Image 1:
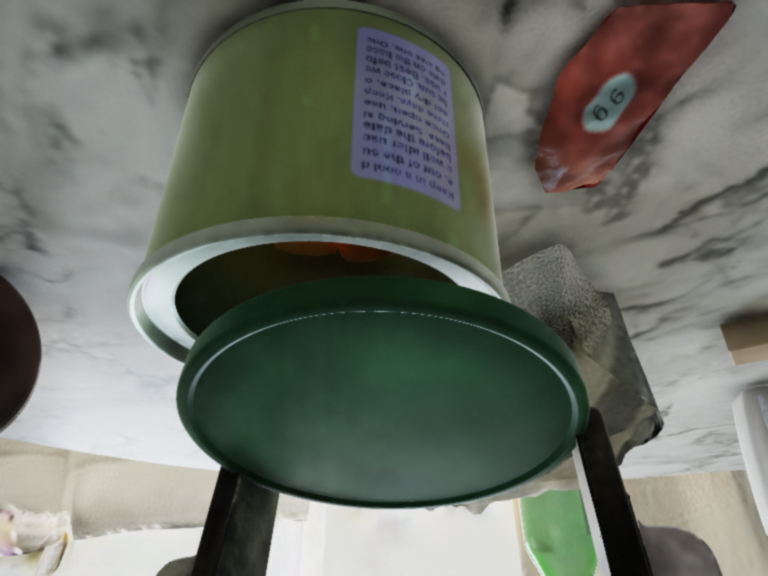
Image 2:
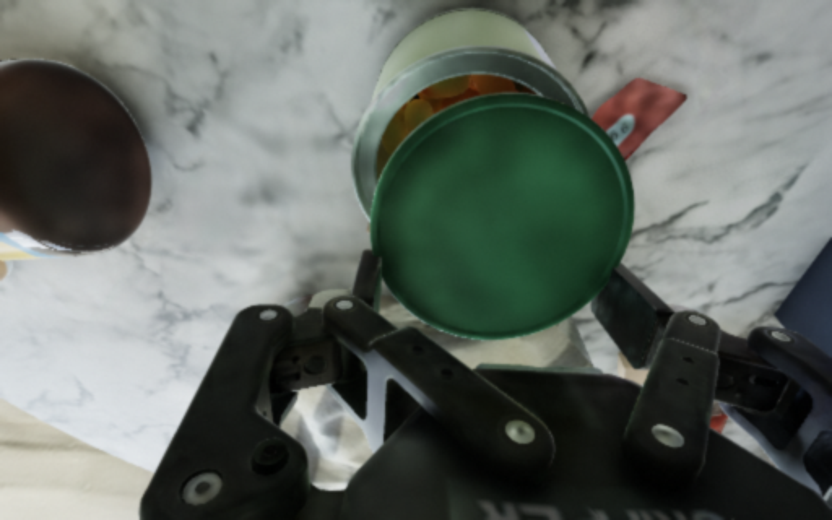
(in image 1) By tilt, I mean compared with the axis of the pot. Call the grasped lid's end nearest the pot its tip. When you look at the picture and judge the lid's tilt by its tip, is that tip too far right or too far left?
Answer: The tip is too far right.
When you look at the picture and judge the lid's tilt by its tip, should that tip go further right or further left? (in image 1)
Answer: The tip should go further left.
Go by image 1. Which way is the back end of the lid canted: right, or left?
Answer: It's canted left.
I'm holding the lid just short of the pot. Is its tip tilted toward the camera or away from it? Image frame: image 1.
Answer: Away from the camera.
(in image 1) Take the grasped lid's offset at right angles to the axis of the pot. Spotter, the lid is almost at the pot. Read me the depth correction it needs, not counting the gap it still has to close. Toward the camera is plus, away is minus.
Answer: +6.2 mm
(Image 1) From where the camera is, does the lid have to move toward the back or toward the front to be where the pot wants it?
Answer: front
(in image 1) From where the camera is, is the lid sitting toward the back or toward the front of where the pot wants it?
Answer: back
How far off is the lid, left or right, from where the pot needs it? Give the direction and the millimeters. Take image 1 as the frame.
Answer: 14.0 mm right
